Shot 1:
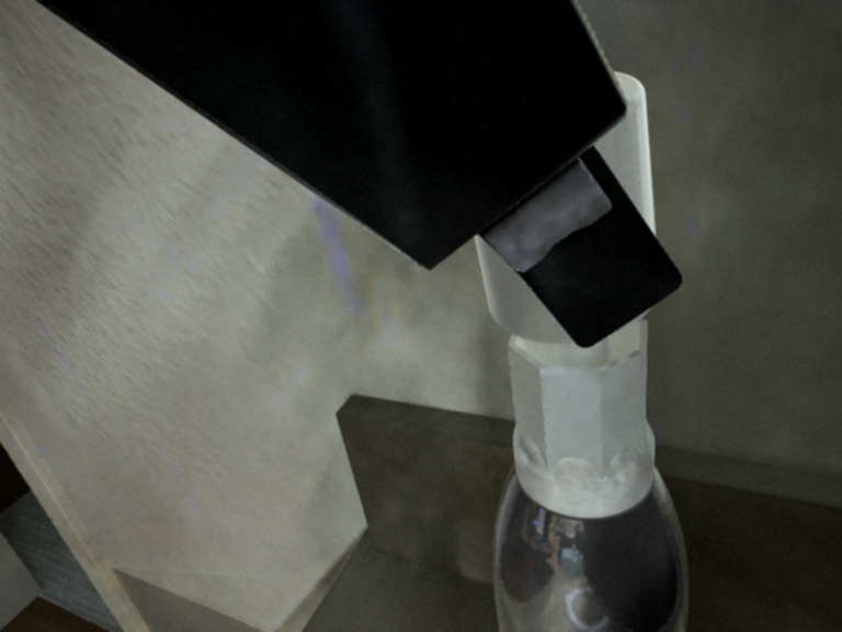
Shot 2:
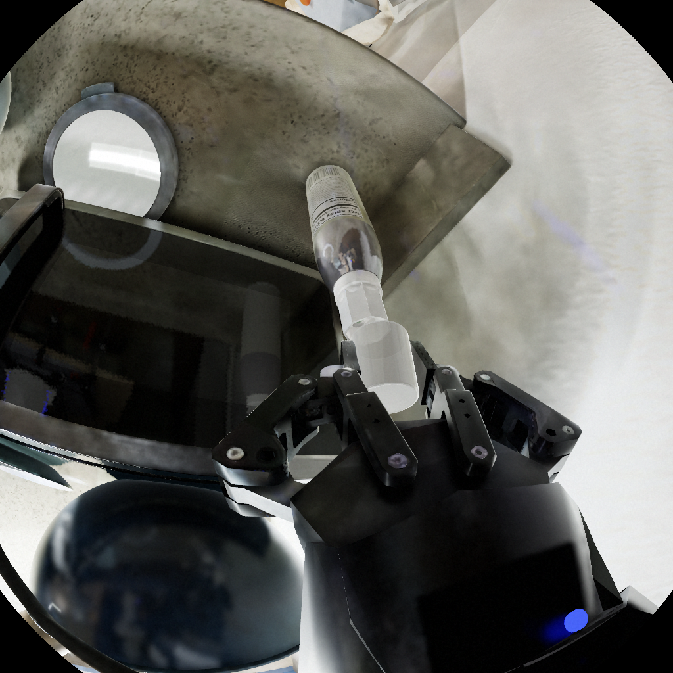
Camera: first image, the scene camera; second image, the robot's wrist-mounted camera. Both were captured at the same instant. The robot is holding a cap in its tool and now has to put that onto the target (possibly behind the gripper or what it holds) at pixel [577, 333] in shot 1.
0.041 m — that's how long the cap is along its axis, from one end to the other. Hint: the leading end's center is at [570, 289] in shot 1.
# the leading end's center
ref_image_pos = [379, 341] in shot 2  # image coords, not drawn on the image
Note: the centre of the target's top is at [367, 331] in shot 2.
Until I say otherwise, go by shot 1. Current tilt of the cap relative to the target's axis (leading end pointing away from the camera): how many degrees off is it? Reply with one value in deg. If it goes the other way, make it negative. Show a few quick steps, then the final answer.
Leading end at [570, 289]
10 mm back along its center line: [564, 250]
If it were straight, that would be at [568, 246]
The difference has a component of 2.8 px nearer to the camera
At about 1.93 px/mm, that's 2.8 / 1.93 = 1.5 mm
Its back end leans asin(1.5 / 10) = 9° that way, so its leading end points further from the camera
Answer: 9
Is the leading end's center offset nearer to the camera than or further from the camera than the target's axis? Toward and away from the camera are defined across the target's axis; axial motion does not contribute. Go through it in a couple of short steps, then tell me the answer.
Shot 1: leading end at [570, 289], target at [577, 333]
Shot 2: leading end at [379, 341], target at [367, 331]
Let g be the gap along the axis, d the offset away from shot 1's camera, and s the offset to the right in shot 1
s ≈ -1.1 mm
In shot 1 it looks 9.6 mm out along the axis: 0.85 g + 0.52 d = 9.6
In shot 2 it looks 5.4 mm across the axis (right is positive): 0.86 d - 0.51 s = 5.4
Solving: g = 7.9 mm, d = 5.6 mm
Answer: further
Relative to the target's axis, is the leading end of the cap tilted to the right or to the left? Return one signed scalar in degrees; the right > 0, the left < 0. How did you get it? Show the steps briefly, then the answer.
Leading end at [570, 289]
10 mm back along its center line: [564, 250]
If it were straight, that would be at [568, 246]
The difference has a component of 3.8 px to the left
At about 4.97 px/mm, that's 3.8 / 4.97 = 0.8 mm
Its back end leans asin(0.8 / 10) = 5° that way, so its leading end points to the right
Answer: 5
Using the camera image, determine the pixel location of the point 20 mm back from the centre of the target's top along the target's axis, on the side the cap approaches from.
[574, 247]
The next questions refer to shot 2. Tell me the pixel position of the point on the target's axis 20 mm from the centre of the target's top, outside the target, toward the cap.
[374, 359]
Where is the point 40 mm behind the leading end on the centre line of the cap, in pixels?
[387, 399]
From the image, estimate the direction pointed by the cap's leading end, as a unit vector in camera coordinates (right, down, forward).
[-0.02, -0.74, 0.67]
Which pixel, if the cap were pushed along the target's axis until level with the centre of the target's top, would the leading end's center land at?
[376, 331]
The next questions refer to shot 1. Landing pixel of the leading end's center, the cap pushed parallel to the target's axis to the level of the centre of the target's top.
[571, 320]
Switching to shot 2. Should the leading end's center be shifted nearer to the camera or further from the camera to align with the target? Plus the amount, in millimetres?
nearer, 2.0 mm
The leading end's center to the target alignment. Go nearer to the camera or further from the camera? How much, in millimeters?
nearer, 2.0 mm
